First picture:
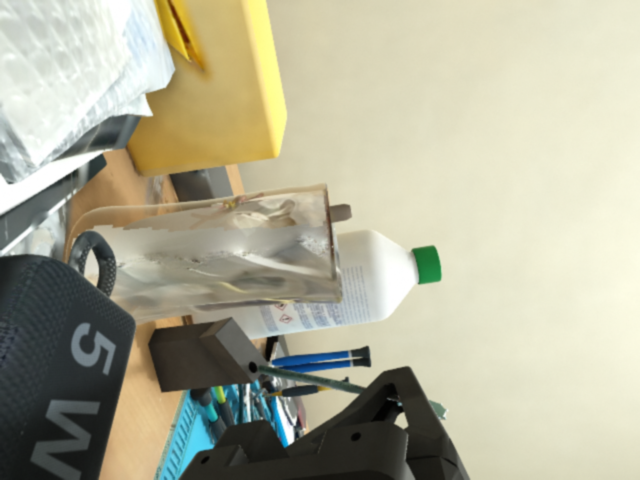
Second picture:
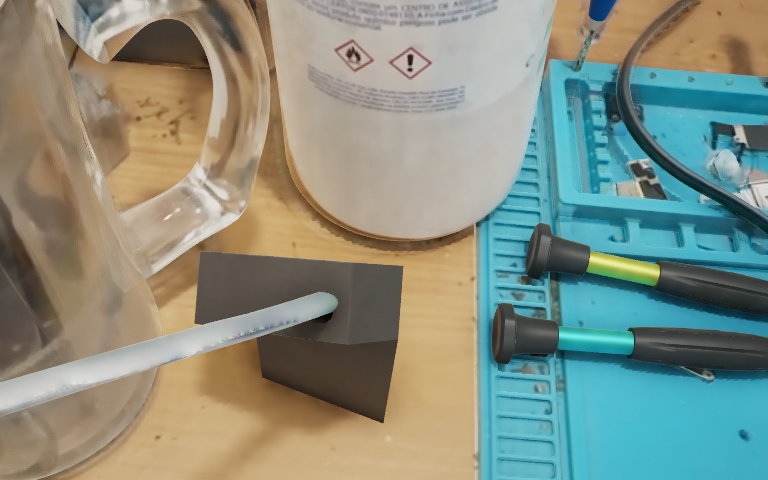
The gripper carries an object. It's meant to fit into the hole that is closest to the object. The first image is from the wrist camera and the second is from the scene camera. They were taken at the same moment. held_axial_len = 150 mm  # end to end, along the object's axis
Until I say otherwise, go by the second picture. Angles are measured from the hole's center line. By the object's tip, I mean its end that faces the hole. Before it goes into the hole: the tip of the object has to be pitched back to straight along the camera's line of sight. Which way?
Toward the lens

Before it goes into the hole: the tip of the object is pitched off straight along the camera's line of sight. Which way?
Away from the lens

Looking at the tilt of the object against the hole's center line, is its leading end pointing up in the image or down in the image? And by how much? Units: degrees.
up, 9 degrees

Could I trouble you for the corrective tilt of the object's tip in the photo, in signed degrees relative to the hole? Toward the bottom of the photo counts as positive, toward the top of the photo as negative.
+9°

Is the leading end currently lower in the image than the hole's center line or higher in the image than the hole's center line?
higher

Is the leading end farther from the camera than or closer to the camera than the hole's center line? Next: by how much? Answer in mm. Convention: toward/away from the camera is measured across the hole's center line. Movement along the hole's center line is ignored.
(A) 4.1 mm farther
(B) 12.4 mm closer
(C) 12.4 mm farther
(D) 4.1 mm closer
D

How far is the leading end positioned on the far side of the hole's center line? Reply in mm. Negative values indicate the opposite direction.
-4.1

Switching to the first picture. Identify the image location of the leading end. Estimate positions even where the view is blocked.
[259, 368]

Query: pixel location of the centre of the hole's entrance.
[252, 367]

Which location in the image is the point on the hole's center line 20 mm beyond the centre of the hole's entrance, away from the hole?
[269, 365]

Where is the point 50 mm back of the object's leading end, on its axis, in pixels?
[302, 379]

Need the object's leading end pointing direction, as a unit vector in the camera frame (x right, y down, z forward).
[-0.62, 0.13, 0.78]

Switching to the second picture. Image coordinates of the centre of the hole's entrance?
[317, 309]

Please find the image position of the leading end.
[329, 300]

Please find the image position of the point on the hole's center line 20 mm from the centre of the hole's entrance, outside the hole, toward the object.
[260, 311]

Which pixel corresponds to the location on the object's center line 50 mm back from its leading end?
[177, 350]

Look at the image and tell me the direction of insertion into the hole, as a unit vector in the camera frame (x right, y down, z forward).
[0.49, 0.06, 0.87]

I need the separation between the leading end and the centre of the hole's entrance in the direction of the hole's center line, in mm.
1.6 mm

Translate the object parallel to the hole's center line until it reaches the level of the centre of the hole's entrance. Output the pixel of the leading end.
[333, 300]

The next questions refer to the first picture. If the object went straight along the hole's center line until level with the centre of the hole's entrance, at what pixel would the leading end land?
[258, 368]
